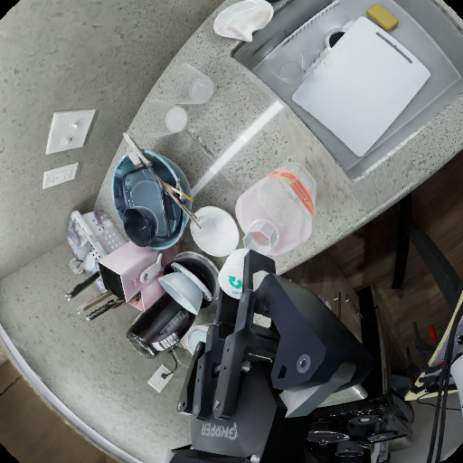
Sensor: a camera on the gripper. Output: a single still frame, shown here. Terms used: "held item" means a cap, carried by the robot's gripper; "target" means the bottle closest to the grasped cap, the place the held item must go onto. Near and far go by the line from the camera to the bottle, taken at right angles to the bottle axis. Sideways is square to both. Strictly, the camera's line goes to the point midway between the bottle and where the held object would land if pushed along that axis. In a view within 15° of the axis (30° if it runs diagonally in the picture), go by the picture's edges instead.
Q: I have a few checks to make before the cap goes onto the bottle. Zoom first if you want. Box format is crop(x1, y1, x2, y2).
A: crop(220, 200, 320, 300)
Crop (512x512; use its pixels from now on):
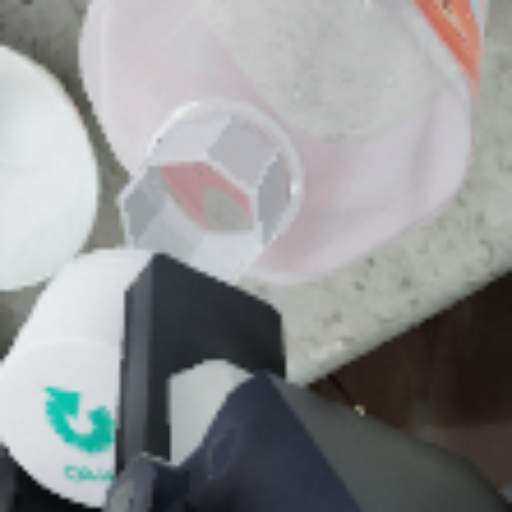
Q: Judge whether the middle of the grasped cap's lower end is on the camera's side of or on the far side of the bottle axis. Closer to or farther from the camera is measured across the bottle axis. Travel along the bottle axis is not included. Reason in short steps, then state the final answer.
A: Leading end at (140, 340), bottle at (189, 223)
Gap along the axis ≈ 31.9 mm
Pushed straight on, it lands at (199, 248)
Its miss has a component of 15.9 px away from the camera
Scale that way ≈ 4.78 px/mm
Offset = 15.9 / 4.78 = 3.3 mm
Answer: Far side
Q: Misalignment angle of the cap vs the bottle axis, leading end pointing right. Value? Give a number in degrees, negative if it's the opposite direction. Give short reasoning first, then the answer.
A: Leading end at (140, 340)
20 mm back along its center line: (98, 414)
If it were straight, that would be at (93, 413)
The difference has a component of 4.3 px right
At about 7.1 px/mm, that's 4.3 / 7.1 = 0.6 mm
Its rear end leans asin(0.6 / 20) = 2° that way, so its leading end points left
Answer: -2
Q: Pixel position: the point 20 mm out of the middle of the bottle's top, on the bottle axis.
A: (154, 276)
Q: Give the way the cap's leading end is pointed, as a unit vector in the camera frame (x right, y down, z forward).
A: [0.36, -0.39, 0.85]
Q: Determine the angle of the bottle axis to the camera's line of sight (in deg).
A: 31°
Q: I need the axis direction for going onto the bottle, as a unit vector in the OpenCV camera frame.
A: [0.39, -0.38, 0.84]
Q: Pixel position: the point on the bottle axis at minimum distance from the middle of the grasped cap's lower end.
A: (129, 312)
